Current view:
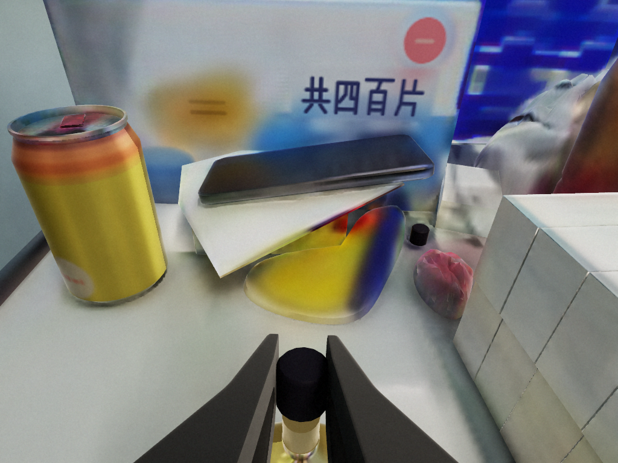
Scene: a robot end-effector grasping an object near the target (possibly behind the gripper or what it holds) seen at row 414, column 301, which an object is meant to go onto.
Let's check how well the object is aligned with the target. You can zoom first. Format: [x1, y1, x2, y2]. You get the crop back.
[230, 340, 350, 460]
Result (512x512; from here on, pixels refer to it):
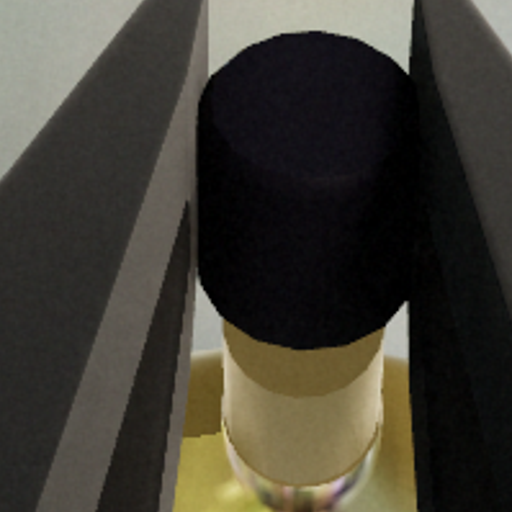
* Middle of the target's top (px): (303, 316)
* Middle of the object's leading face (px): (307, 259)
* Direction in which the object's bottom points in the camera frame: [-0.03, 0.91, 0.40]
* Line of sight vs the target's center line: 31 degrees
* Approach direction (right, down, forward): [-0.02, 0.83, 0.55]
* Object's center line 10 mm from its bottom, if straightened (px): (309, 168)
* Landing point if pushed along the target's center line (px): (305, 317)
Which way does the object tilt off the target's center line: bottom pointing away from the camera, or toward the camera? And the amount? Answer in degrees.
Toward, 10 degrees
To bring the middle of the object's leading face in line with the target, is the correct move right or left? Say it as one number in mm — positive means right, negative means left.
-0.1
